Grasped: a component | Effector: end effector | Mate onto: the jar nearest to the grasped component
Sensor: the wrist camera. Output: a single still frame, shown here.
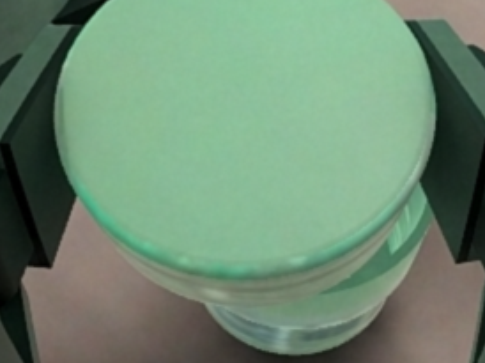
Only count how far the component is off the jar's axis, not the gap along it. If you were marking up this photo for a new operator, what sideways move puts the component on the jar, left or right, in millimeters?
Right, 9 mm

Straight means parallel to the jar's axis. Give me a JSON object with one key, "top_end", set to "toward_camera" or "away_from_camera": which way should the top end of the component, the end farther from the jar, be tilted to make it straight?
{"top_end": "away_from_camera"}

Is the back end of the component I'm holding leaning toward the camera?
Yes.

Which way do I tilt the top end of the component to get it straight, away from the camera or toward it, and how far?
Away from the camera, 9 degrees

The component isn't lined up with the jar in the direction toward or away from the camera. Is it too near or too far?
Too near
